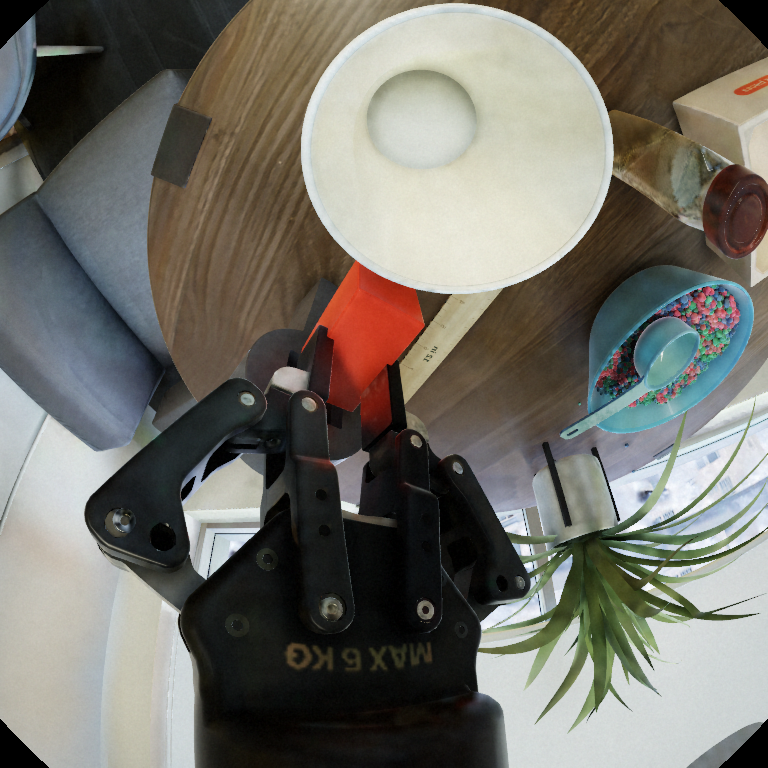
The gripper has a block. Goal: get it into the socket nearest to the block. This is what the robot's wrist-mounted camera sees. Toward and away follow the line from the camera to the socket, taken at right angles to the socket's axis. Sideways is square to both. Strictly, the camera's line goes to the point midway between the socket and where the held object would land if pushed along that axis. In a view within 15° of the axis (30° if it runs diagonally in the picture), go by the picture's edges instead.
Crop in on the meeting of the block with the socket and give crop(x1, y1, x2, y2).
crop(180, 260, 420, 500)
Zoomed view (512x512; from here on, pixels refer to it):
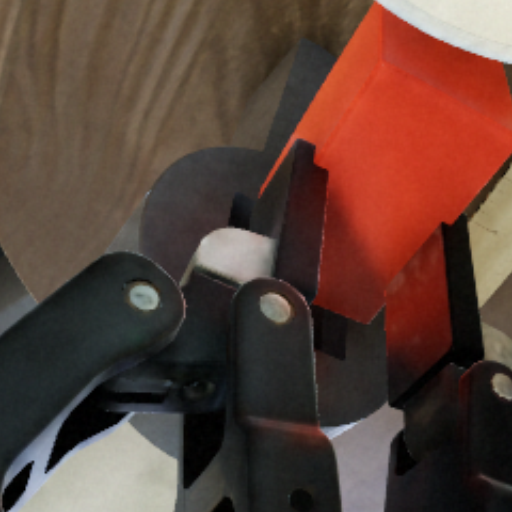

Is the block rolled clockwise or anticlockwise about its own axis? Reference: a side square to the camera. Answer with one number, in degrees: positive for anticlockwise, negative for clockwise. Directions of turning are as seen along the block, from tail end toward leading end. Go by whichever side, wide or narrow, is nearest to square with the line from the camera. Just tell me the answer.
21

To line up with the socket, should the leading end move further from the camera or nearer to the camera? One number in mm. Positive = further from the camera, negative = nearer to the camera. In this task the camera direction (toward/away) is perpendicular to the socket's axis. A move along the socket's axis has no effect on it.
0

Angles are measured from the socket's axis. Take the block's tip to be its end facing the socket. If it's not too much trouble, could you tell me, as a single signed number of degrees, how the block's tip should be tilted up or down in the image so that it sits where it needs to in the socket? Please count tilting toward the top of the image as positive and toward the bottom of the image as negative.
+8°

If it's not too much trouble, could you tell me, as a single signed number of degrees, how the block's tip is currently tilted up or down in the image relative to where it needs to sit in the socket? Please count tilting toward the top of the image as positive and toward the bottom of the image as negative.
-8°

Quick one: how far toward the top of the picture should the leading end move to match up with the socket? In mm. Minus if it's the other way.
0

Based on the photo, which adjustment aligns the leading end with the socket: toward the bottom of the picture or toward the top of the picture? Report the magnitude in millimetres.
0 mm

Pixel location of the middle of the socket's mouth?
[288, 274]

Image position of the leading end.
[311, 256]

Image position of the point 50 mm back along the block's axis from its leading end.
[438, 91]

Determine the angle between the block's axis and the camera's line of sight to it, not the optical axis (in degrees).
51°

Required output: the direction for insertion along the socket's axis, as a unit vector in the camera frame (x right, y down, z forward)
[-0.66, 0.50, 0.55]

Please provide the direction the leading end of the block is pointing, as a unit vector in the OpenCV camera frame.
[-0.56, 0.61, 0.56]

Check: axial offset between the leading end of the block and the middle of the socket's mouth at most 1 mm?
no

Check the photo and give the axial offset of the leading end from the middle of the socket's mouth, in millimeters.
9 mm

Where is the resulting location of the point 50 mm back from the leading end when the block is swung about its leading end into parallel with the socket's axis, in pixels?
[465, 119]

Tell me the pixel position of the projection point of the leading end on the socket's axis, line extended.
[309, 255]

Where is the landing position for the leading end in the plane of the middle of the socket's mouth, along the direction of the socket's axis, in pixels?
[290, 275]
